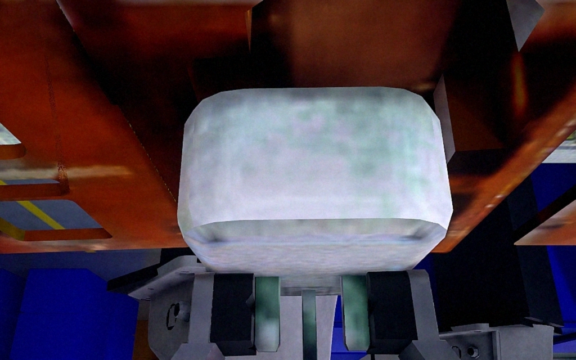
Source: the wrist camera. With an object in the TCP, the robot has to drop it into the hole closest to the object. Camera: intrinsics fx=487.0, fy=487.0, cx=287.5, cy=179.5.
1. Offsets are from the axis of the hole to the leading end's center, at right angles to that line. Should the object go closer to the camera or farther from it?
Closer

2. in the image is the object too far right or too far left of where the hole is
too far left

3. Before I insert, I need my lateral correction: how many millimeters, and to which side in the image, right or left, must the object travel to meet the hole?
17 mm, right

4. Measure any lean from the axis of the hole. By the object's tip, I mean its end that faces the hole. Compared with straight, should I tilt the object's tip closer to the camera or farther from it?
Farther from the camera.
